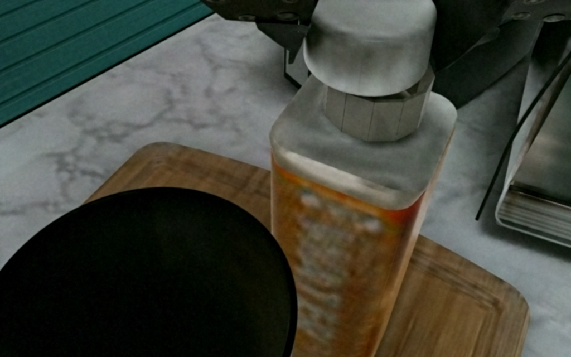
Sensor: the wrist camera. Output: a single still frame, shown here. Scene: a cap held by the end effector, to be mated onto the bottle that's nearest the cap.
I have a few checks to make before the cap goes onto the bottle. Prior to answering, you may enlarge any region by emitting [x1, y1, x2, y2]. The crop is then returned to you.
[260, 0, 510, 250]
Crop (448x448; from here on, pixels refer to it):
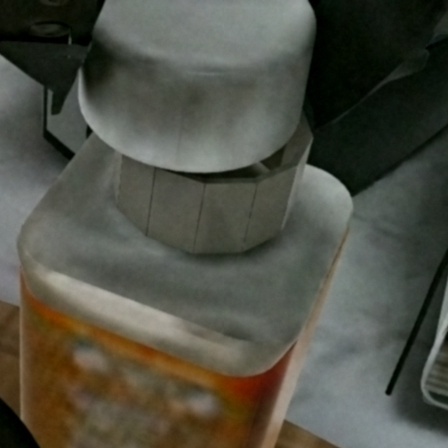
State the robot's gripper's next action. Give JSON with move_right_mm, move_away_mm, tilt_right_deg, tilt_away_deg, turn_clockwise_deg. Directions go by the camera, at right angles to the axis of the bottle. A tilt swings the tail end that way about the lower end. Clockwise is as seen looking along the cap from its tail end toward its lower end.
{"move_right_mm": 5.5, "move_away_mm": -1.8, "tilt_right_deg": 0, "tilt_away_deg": 0, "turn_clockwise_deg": 0}
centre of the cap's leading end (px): (188, 105)
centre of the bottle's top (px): (214, 122)
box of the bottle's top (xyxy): [119, 68, 312, 184]
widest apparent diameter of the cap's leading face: 221 px
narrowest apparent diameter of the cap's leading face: 131 px
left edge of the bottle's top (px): (118, 109)
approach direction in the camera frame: [-0.02, 0.68, 0.74]
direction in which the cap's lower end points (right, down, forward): [-0.02, 0.67, 0.74]
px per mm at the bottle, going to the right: 5.3
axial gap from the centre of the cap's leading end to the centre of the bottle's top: 1.9 mm
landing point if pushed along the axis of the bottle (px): (186, 113)
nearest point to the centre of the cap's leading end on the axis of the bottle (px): (216, 114)
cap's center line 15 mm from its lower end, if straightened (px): (198, 35)
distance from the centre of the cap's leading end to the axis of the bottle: 5.8 mm
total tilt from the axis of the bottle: 0 degrees
